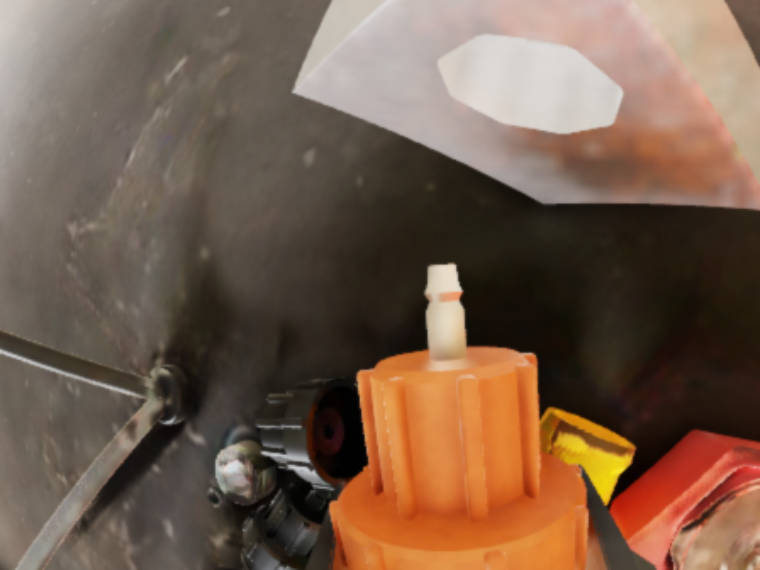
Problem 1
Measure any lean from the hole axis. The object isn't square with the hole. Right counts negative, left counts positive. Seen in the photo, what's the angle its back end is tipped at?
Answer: -17°
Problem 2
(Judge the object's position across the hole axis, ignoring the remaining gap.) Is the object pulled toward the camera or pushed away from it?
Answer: pushed
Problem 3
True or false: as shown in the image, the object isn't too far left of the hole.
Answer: False
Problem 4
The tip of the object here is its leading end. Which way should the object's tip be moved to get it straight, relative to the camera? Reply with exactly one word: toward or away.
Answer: away
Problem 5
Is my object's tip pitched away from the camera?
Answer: No.
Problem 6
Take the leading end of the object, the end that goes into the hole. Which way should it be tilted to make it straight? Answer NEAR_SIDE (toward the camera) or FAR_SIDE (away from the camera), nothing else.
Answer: FAR_SIDE
